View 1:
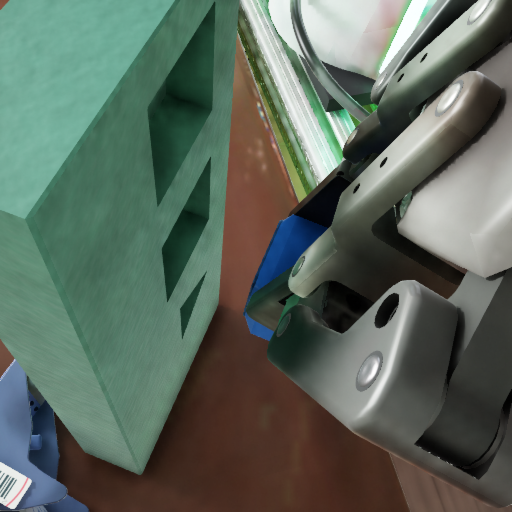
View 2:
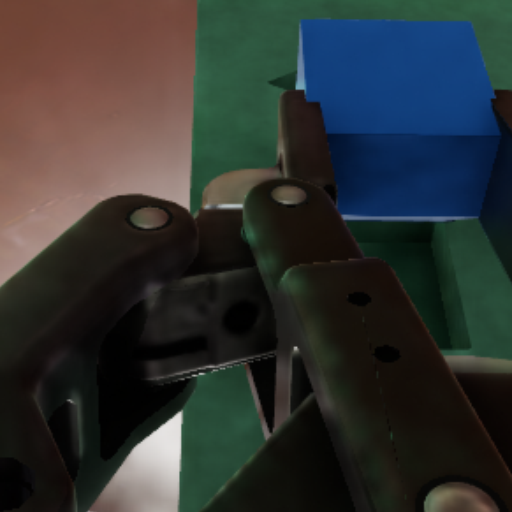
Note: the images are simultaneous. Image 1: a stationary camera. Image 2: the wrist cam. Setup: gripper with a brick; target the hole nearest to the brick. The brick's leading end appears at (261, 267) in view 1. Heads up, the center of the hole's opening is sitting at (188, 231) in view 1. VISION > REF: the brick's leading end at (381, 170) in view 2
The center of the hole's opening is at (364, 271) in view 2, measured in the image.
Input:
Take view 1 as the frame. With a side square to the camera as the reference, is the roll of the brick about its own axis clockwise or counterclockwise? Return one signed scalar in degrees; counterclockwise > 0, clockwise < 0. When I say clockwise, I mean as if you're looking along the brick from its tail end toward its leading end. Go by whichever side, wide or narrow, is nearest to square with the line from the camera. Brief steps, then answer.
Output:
Across its leading end, its midline runs from (245, 302) to (275, 235)
Square to the camera, that would run from (245, 307) to (277, 228)
So it's rolled about 29° clockwise
Answer: -29
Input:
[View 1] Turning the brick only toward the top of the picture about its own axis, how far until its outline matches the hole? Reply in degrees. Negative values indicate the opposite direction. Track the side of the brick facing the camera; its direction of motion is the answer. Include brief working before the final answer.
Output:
Across its leading end, its midline runs from (245, 302) to (275, 235)
Matched to the hole, that would run from (245, 303) to (275, 234)
So it's rolled about 1° toward the top of the picture
Answer: -1
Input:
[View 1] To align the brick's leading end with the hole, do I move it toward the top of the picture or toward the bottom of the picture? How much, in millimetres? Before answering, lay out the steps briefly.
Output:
Leading end at (261, 267), hole at (188, 231)
Gap along the axis ≈ 26.3 mm
Pushed straight in, it lands at (186, 240)
Its miss has a component of 8.7 px toward the bottom of the picture
Scale that way ≈ 3.04 px/mm
Offset = 8.7 / 3.04 = 2.9 mm
Answer: up, 2.9 mm
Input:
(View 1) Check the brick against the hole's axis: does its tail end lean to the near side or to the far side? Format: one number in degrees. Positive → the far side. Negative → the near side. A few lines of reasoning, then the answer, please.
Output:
If it were straight, the brick would be seen about 85° from end-on
It's seen about 87° from end-on
Its tail end leans 87 - 85 = 2° to the far side, so its leading end points to the near side
Answer: +2
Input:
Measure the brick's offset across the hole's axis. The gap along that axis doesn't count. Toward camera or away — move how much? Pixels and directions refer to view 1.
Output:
2.5 mm toward the camera.
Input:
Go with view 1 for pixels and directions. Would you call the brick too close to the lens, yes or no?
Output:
No
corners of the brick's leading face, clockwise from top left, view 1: (282, 213), (269, 255), (240, 320), (251, 283)
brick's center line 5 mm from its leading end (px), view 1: (275, 273)
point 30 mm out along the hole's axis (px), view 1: (274, 263)
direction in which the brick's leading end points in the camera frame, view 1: [-0.92, -0.38, 0.06]
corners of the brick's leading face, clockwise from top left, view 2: (305, 121), (443, 123), (467, 226), (313, 224)
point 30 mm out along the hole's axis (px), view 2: (379, 171)
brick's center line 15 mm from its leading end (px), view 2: (390, 110)
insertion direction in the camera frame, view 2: [0.00, 0.75, 0.66]
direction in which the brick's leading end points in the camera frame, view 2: [-0.01, 0.78, 0.62]
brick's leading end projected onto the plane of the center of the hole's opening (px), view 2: (369, 256)
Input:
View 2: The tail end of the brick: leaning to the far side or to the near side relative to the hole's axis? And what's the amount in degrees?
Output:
far side, 3°
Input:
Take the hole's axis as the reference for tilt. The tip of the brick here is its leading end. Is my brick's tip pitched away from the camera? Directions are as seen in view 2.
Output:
No.
